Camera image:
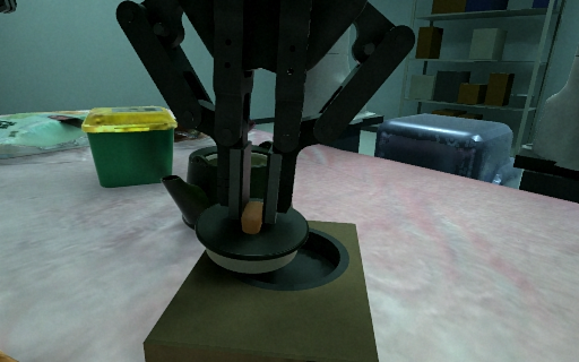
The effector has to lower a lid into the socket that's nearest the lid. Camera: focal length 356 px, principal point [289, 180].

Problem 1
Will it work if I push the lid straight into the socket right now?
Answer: Not yet. Swing the lid's tail end 2.6 degrees left and 5.5 degrees to the far side, pivoting on its leading end. Shift the lid 18 mm right. Then push it straight in.
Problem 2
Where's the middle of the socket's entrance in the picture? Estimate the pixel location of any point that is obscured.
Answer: [284, 252]
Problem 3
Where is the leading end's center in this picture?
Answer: [252, 245]
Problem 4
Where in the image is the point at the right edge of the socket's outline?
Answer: [339, 252]
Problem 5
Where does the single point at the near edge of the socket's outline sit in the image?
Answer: [287, 284]
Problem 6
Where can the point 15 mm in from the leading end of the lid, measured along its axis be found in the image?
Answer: [253, 220]
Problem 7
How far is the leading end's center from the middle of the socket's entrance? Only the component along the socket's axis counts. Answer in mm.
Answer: 4 mm
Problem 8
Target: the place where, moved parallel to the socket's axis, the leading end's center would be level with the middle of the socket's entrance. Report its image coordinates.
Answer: [252, 251]
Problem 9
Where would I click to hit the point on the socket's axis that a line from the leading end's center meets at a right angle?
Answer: [285, 245]
